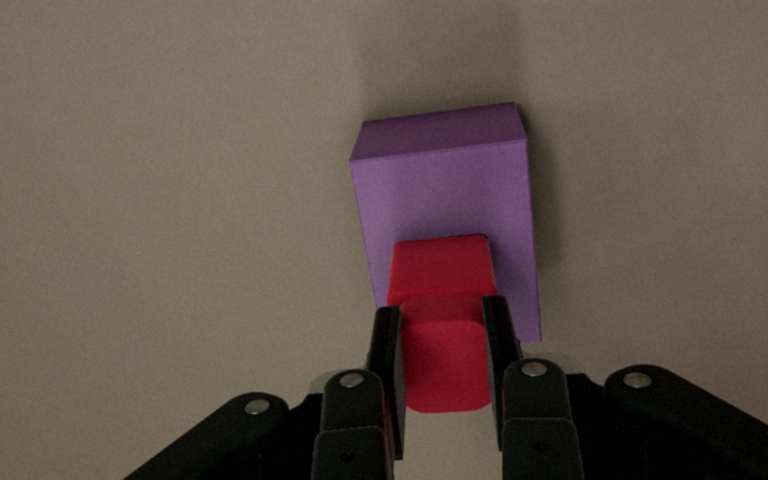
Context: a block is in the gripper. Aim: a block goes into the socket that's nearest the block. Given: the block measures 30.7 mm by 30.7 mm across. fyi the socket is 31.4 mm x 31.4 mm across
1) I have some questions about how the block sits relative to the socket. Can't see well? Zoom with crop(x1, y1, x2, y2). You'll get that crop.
crop(320, 190, 590, 460)
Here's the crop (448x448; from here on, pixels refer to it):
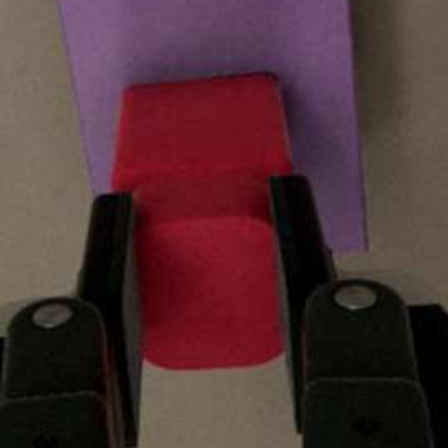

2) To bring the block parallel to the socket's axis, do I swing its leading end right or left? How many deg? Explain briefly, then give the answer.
Leading end at (204, 151)
50 mm back along its center line: (208, 279)
If it were straight, that would be at (204, 305)
The difference has a component of 3.8 px right
At about 6.37 px/mm, that's 3.8 / 6.37 = 0.6 mm
Its back end leans asin(0.6 / 50) = 1° that way, so its leading end points left
Final answer: Right, 1°

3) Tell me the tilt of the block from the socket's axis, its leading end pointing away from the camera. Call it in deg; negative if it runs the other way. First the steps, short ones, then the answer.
If it were straight, the block would be seen about 29° from end-on
It's seen about 24° from end-on
Its back end leans 29 - 24 = 5° towards the camera, so its leading end points away from the camera
Final answer: 5

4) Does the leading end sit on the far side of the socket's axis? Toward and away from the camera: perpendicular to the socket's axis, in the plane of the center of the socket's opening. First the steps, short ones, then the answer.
Leading end at (204, 151), socket at (207, 149)
Gap along the axis ≈ 3.8 mm
Pushed straight in, it lands at (204, 142)
Its miss has a component of 7.0 px towards the camera
Scale that way ≈ 4.41 px/mm
Offset = 7.0 / 4.41 = 1.6 mm
Final answer: No

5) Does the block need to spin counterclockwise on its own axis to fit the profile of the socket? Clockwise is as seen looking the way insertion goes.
Yes

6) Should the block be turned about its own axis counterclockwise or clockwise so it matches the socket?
Counterclockwise

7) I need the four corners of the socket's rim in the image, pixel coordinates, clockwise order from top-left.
(117, 87), (278, 70), (293, 208), (140, 223)

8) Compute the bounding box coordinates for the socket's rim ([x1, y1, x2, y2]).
[117, 70, 293, 223]

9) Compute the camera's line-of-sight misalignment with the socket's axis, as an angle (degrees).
29°

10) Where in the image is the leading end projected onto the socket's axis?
(207, 158)
